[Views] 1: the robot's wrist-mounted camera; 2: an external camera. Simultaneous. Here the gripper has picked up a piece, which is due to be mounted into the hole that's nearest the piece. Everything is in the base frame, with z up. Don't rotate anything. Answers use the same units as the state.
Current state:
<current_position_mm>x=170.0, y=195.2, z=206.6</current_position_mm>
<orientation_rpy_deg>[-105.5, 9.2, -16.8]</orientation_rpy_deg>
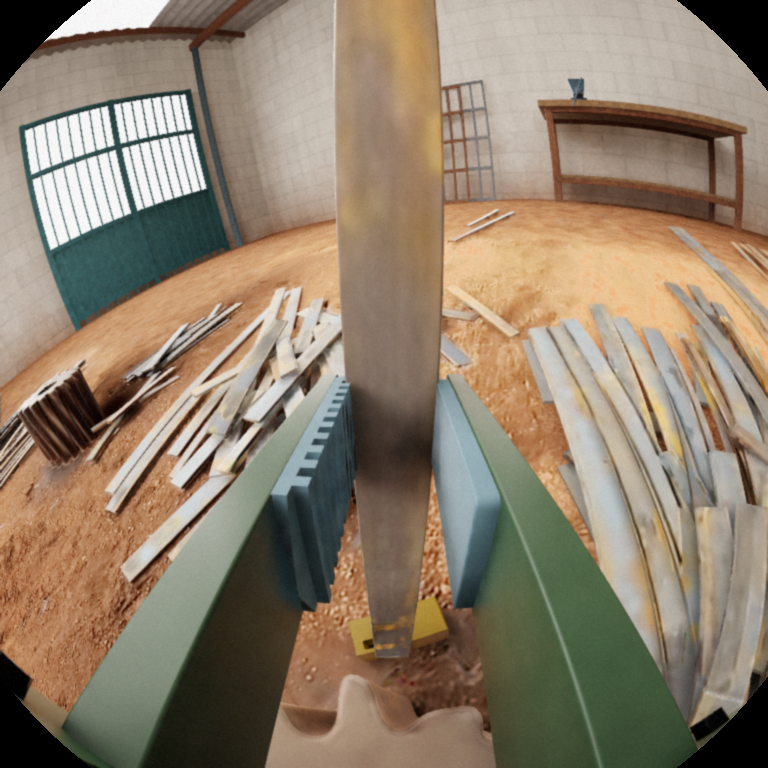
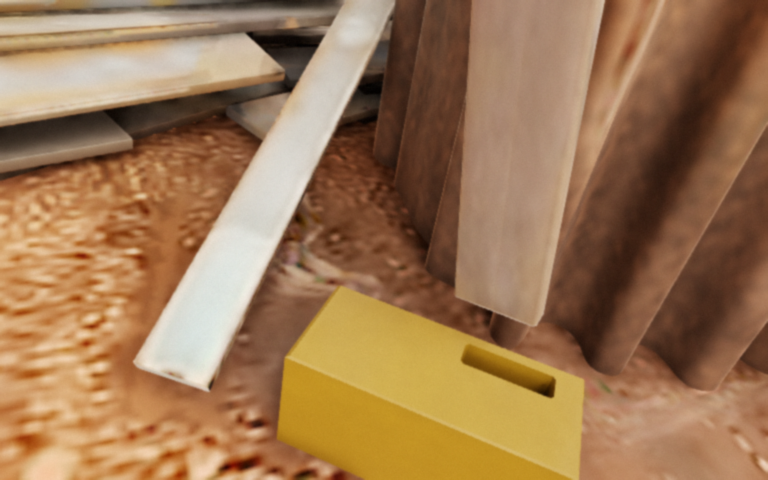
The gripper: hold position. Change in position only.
x=0.0, y=0.0, z=0.0
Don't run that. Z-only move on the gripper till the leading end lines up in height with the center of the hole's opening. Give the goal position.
x=170.0, y=195.2, z=199.4
